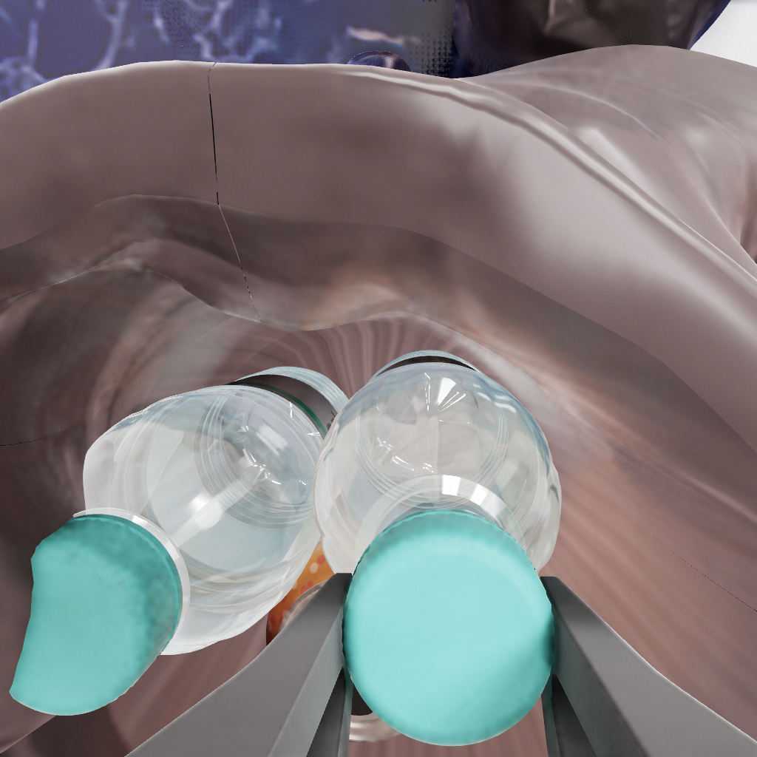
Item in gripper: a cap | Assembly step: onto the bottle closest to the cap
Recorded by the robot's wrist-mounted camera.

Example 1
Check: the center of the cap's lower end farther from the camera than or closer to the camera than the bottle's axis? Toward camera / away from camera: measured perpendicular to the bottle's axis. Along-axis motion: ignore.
farther
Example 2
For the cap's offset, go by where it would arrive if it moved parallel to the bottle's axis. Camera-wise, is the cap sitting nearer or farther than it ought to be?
farther
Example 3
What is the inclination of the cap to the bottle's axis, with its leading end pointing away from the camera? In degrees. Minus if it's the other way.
5
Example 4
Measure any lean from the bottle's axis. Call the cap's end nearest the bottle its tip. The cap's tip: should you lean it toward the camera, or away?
toward
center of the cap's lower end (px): (444, 604)
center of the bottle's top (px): (439, 560)
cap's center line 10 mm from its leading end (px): (446, 626)
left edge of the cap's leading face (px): (349, 610)
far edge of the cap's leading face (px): (453, 700)
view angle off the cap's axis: 18 deg
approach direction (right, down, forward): [0.06, -0.08, 1.00]
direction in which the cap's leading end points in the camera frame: [0.07, 0.01, 1.00]
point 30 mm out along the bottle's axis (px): (446, 633)
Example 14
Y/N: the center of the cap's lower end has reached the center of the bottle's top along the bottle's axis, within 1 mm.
no
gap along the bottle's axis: 15.2 mm
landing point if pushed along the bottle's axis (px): (441, 570)
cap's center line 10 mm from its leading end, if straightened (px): (447, 632)
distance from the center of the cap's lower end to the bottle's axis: 2.0 mm
